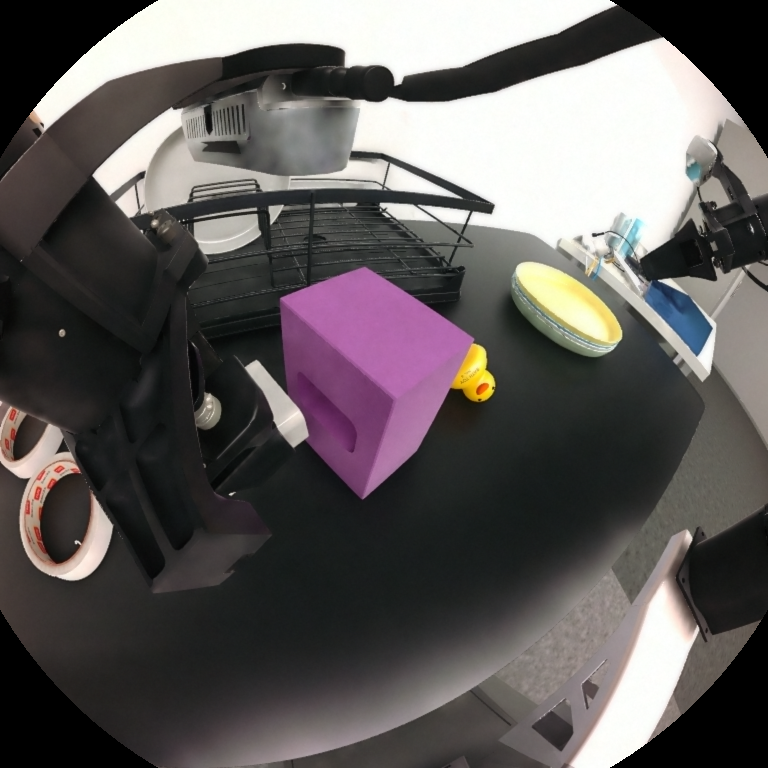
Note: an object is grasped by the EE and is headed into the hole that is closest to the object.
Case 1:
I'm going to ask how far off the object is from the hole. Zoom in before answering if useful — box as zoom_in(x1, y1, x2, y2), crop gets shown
zoom_in(210, 290, 430, 510)
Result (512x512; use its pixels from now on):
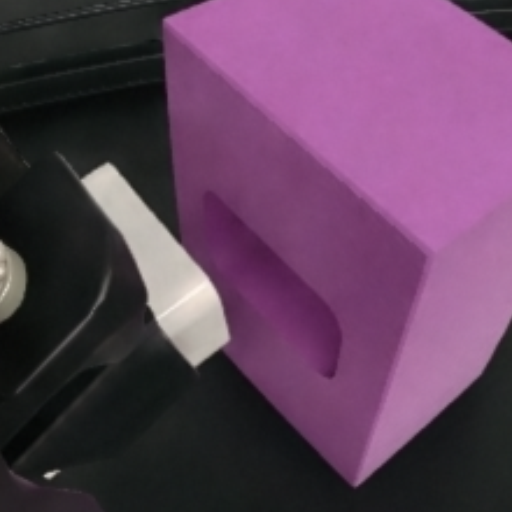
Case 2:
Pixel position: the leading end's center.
x=165, y=251
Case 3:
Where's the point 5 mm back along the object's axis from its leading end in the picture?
x=147, y=263
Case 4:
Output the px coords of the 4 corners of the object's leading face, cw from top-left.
x=102, y=152, x=218, y=287, x=233, y=349, x=127, y=224
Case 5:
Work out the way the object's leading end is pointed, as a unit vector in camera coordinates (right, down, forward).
[0.71, -0.53, 0.47]
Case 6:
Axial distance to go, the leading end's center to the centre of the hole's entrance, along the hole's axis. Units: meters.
0.0144 m
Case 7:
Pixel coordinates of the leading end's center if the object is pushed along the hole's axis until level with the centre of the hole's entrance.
x=216, y=220
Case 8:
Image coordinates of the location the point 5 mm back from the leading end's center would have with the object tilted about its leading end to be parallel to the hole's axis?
x=147, y=262
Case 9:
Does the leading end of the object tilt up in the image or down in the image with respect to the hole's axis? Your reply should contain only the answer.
Up
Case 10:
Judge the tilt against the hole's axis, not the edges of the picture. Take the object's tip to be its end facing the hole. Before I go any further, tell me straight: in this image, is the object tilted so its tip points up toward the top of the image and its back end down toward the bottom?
Yes
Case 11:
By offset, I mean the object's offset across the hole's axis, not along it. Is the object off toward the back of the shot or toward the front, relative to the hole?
Toward the back
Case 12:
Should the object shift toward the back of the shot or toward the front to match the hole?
Toward the front
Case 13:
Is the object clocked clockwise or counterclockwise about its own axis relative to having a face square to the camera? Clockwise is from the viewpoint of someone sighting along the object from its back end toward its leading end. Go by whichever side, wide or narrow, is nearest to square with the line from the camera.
Counterclockwise
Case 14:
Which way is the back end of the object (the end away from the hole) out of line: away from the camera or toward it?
Away from the camera
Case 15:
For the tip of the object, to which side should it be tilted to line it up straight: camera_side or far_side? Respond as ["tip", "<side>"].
["tip", "far_side"]
